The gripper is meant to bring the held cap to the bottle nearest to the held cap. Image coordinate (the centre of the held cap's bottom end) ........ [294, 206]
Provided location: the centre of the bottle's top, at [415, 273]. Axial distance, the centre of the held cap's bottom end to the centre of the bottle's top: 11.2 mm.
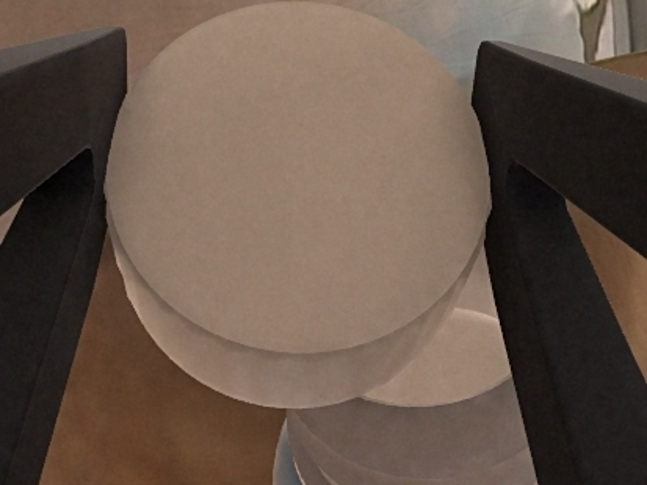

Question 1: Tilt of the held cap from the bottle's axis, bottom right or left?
Left
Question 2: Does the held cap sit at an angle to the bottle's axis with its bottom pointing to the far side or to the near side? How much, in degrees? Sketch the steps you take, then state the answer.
If it were straight, the held cap would be seen about 51° from end-on
It's seen about 27° from end-on
Its upper end leans 51 - 27 = 24° to the near side, so its bottom points to the far side
Final answer: Far side, 24°
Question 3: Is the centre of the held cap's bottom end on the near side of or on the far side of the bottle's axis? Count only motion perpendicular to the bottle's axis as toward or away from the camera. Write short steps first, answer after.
Bottom at [294, 206], bottle at [415, 273]
Gap along the axis ≈ 11.2 mm
Pushed straight on, it lands at [311, 281]
Its miss has a component of 14.3 px to the far side
Scale that way ≈ 6.56 px/mm
Offset = 14.3 / 6.56 = 2.2 mm
Final answer: Far side
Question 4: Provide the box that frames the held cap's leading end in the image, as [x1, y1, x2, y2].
[117, 65, 469, 409]
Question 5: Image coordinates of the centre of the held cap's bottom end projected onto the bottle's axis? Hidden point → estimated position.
[403, 197]
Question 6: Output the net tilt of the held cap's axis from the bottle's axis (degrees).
26°
